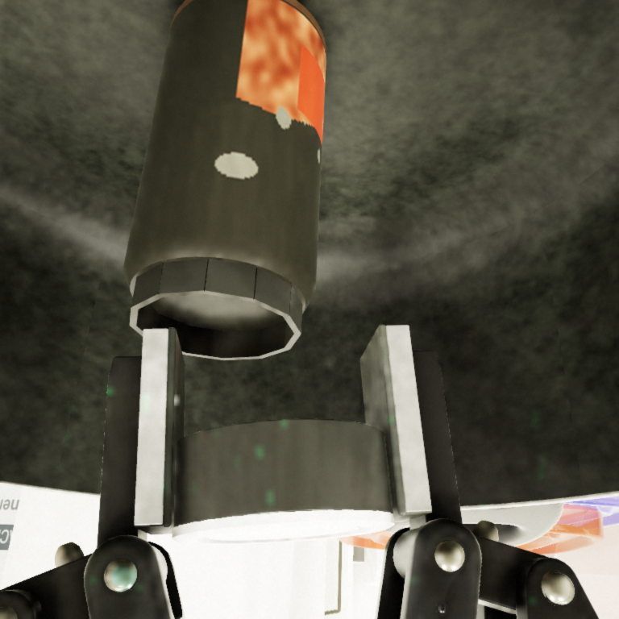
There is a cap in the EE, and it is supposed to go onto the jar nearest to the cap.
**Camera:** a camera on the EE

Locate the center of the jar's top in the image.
[215, 329]
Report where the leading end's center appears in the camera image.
[280, 444]
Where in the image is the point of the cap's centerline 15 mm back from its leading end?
[283, 524]
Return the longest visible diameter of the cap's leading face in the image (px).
212 px
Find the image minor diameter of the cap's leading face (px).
44 px
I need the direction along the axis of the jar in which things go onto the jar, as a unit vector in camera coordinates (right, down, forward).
[0.04, -0.90, 0.43]
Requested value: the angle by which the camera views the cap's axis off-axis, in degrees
78°
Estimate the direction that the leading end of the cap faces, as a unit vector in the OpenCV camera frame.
[-0.07, -0.92, 0.40]
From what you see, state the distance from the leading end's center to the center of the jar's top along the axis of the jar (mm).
22.7 mm
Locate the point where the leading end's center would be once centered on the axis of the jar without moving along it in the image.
[202, 437]
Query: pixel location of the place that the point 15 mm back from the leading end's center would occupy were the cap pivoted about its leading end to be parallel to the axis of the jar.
[275, 524]
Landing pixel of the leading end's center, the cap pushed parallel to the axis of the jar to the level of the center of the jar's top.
[287, 337]
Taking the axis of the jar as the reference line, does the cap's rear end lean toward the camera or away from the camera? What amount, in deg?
away, 1°
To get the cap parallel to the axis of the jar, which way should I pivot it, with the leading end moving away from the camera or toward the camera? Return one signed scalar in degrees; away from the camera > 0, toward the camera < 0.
1
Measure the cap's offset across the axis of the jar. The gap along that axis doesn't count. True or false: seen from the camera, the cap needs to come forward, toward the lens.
True
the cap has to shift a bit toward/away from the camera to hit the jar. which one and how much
toward, 1.0 mm
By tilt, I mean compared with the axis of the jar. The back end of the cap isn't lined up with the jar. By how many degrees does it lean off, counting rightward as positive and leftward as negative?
+6°
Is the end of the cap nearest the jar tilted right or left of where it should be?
left
